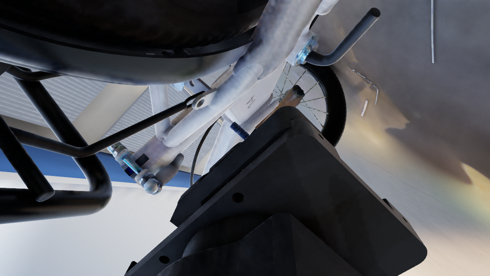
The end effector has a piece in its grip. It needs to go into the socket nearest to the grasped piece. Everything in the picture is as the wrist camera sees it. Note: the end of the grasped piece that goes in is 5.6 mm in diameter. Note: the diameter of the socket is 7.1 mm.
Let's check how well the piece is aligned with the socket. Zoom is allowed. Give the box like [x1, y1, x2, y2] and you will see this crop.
[170, 50, 270, 150]
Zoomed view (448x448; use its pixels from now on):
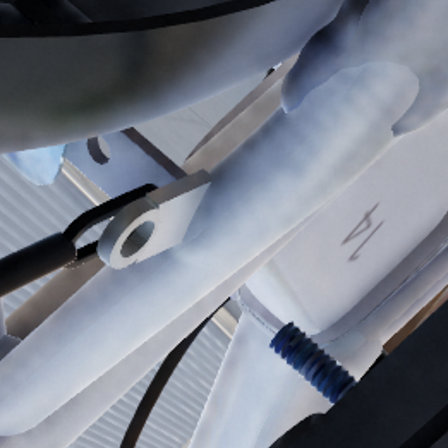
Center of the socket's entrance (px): (137, 239)
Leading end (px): (281, 335)
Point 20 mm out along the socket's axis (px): (227, 322)
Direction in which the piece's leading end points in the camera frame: [-0.73, -0.66, 0.18]
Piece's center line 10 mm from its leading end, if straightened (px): (326, 377)
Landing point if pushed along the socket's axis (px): (167, 230)
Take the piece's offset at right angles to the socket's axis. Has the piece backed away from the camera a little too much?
Yes
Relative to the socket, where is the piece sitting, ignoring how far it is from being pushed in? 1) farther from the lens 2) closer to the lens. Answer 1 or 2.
1
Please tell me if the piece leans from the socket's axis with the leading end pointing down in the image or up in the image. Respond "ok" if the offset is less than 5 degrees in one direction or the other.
ok
